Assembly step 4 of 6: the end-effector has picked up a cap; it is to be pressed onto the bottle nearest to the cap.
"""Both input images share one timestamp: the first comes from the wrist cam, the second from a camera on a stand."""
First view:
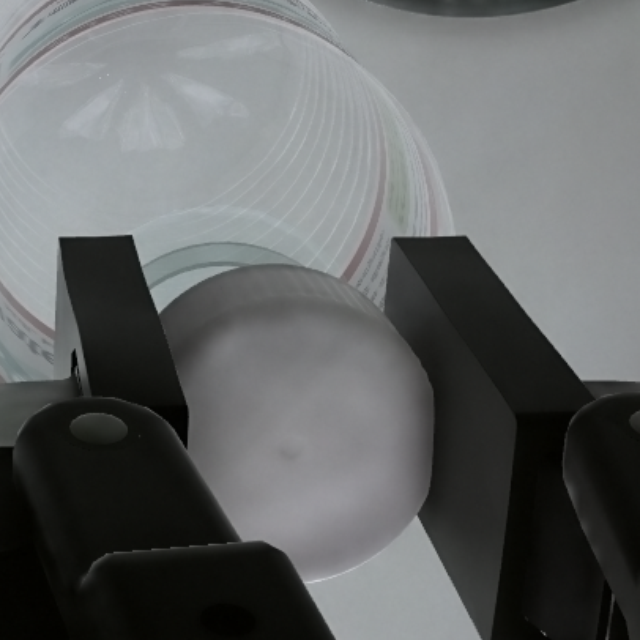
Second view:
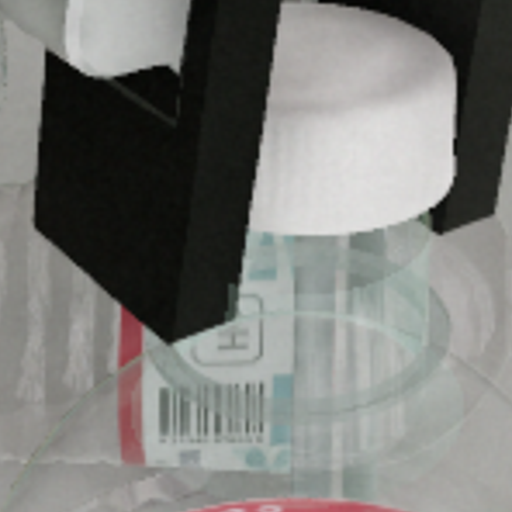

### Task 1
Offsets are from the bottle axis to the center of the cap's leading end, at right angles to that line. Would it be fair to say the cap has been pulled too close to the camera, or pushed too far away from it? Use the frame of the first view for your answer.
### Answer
pulled
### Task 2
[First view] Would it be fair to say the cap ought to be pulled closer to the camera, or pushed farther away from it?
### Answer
pushed
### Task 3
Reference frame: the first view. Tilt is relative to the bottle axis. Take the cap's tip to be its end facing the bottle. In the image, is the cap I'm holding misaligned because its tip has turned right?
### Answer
No
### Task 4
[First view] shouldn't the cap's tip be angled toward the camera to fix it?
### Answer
yes
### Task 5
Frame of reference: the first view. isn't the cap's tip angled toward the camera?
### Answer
no
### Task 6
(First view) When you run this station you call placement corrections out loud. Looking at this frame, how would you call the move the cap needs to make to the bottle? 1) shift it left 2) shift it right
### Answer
1
